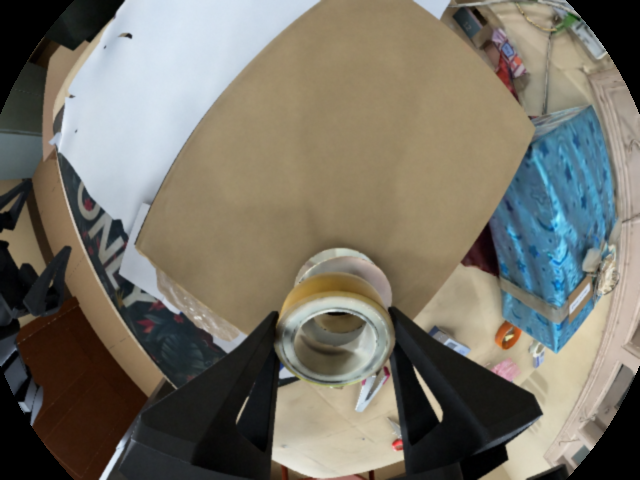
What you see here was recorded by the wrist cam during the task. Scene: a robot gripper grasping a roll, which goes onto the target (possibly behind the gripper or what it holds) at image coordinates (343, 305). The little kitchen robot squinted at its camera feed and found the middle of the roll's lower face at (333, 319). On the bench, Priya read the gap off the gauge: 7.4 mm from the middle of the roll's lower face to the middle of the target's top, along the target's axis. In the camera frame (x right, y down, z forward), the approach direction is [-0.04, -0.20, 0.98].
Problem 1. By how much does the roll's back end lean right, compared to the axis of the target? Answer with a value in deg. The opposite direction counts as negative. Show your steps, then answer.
Leading end at (333, 319)
20 mm back along its center line: (335, 343)
If it were straight, that would be at (337, 343)
The difference has a component of 2.8 px left
At about 2.36 px/mm, that's 2.8 / 2.36 = 1.2 mm
Its back end leans asin(1.2 / 20) = 3° that way, so its leading end points right
=> -3
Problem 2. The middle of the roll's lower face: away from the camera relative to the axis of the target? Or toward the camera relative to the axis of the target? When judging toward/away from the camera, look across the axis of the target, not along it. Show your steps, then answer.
Leading end at (333, 319), target at (343, 305)
Gap along the axis ≈ 7.4 mm
Pushed straight on, it lands at (332, 312)
Its miss has a component of 4.3 px away from the camera
Scale that way ≈ 1.65 px/mm
Offset = 4.3 / 1.65 = 2.6 mm
=> Away
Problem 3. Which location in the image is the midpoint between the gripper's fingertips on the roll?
(333, 319)
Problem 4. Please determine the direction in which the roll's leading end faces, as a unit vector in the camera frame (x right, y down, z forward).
[0.02, -0.20, 0.98]
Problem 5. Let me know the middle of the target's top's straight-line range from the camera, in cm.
12.5 cm
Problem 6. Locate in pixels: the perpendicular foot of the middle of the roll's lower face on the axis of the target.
(345, 312)
